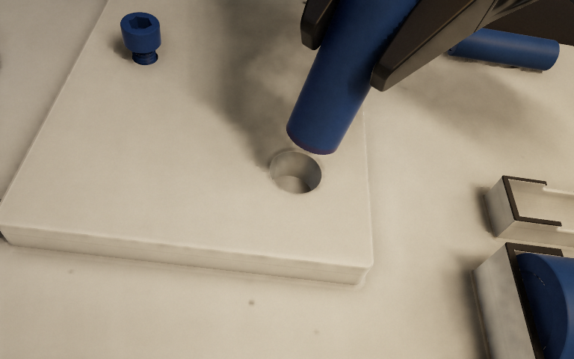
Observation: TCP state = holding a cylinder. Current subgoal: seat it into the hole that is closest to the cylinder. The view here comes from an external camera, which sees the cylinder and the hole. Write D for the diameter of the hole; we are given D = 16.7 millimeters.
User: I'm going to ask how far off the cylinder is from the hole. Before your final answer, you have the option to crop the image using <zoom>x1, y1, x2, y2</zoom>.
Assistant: <zoom>110, 0, 440, 330</zoom>
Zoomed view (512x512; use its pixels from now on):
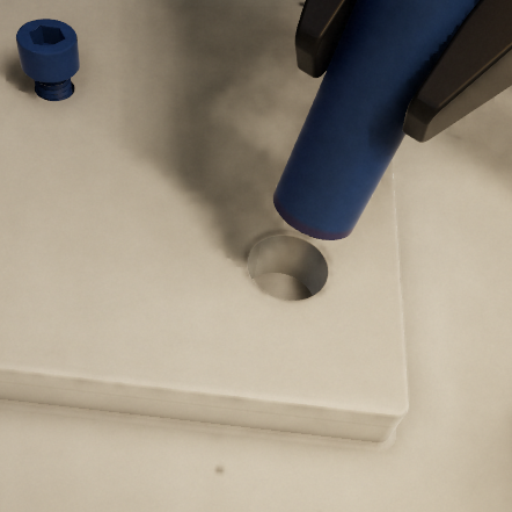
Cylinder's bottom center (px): [313, 212]
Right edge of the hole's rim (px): [327, 277]
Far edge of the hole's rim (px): [296, 236]
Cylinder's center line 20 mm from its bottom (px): [357, 120]
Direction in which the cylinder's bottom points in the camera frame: [-0.33, 0.69, 0.64]
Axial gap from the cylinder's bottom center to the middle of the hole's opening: 19.3 mm
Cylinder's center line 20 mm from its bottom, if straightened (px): [337, 129]
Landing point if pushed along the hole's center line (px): [295, 274]
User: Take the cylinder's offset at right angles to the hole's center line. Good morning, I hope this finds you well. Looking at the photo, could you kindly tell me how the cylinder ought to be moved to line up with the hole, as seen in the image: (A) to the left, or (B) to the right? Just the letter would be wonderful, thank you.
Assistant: A
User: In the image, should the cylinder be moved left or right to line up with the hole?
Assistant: Left
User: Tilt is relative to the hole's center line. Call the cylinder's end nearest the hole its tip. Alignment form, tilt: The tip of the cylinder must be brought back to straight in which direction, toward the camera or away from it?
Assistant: The tip must be brought back 13° away from the camera.
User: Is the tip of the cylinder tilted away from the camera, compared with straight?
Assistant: No
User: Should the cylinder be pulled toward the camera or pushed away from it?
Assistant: pushed
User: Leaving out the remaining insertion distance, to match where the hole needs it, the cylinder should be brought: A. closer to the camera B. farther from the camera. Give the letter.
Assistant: B
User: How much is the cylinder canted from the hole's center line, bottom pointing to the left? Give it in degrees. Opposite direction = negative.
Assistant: 8
